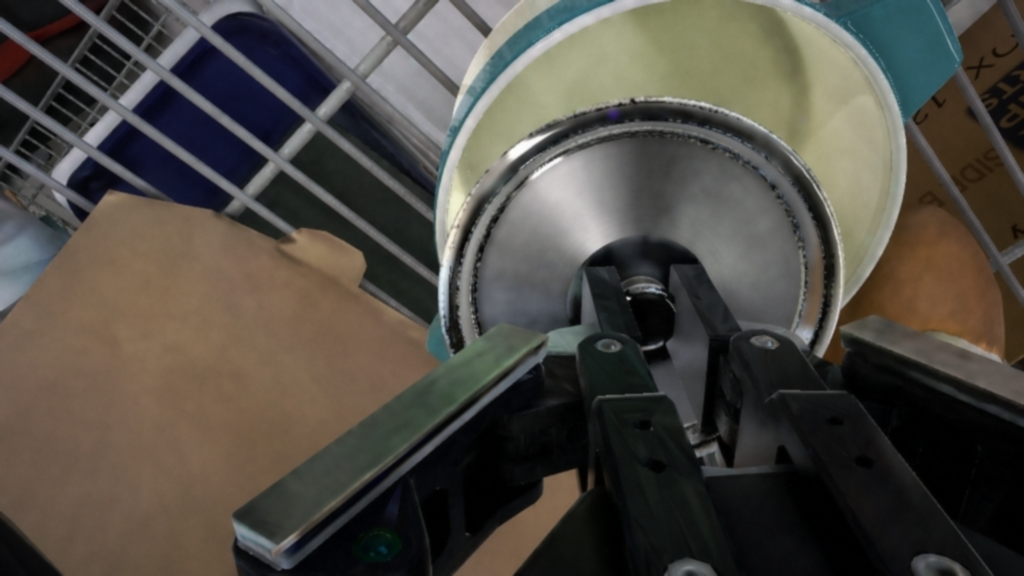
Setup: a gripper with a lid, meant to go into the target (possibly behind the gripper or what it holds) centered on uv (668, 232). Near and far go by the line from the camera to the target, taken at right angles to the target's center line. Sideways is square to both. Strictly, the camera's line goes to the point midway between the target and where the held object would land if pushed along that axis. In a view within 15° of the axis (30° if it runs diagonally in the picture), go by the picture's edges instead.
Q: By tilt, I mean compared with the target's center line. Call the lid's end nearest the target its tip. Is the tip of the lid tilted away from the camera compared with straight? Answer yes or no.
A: yes
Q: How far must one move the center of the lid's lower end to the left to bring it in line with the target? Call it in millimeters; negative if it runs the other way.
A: -13.5
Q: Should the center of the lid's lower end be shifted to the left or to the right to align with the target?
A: Right
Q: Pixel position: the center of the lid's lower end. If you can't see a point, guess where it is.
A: (636, 296)
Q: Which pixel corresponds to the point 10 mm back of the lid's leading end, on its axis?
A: (642, 313)
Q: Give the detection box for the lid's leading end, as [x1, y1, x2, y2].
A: [467, 124, 810, 439]
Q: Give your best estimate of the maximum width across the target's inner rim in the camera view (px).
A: 469 px
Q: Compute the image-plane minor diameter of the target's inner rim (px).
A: 376 px
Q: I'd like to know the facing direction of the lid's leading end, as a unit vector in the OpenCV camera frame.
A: [0.02, -0.39, 0.92]
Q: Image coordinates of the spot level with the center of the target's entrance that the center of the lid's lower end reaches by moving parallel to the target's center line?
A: (622, 253)
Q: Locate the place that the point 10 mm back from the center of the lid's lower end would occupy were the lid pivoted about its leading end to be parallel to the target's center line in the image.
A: (645, 321)
